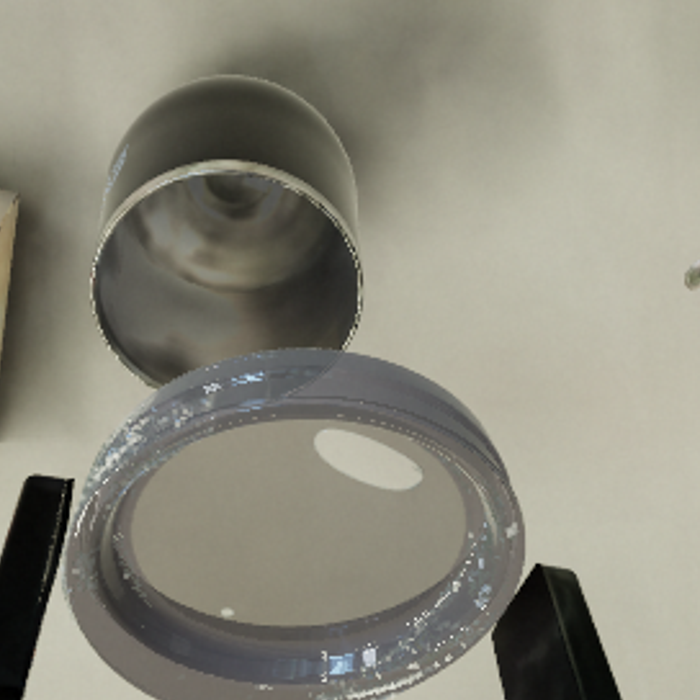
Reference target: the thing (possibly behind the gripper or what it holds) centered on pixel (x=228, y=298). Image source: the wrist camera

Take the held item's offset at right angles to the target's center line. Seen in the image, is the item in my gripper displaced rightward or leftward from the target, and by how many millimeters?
Rightward, 14.6 mm

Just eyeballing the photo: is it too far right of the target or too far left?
It's too far right.

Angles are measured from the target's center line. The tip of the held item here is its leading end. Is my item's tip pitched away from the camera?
No.

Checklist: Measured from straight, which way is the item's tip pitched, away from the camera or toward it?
The tip is pitched 6° toward the camera.

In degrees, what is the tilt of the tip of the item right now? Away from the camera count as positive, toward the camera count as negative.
-6°

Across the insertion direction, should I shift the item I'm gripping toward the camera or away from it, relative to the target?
I should shift it away from the camera.

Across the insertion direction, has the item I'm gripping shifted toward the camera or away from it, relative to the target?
It has shifted toward the camera.

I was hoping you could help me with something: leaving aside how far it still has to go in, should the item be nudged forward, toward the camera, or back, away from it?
back
